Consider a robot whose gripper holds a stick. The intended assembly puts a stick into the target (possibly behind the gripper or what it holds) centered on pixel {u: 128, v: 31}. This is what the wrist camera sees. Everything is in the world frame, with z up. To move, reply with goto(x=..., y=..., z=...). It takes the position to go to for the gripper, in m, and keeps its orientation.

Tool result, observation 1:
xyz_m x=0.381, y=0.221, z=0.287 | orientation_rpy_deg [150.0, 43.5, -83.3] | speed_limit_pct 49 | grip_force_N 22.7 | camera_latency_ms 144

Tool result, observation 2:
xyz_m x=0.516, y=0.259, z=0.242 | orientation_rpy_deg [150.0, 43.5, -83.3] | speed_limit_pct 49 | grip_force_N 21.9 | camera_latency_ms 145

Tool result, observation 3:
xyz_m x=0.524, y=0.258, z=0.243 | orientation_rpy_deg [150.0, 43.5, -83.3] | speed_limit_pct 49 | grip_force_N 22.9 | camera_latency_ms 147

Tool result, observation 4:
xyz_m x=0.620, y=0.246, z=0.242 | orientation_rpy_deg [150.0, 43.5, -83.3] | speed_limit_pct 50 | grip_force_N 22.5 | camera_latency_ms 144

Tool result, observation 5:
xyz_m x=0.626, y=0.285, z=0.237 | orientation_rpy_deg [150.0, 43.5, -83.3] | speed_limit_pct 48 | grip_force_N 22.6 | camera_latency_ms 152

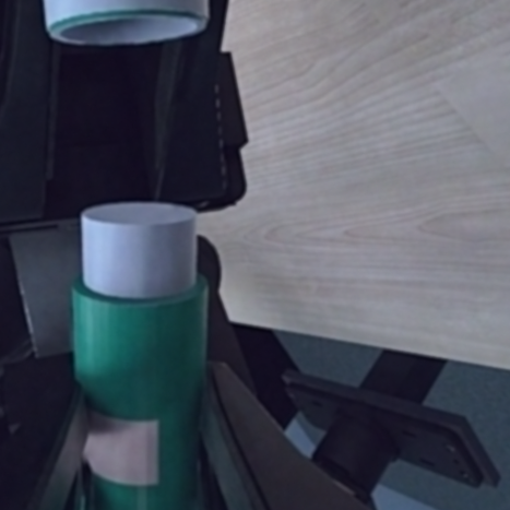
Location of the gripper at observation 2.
x=0.516, y=0.259, z=0.242
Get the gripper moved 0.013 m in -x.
goto(x=0.613, y=0.285, z=0.237)
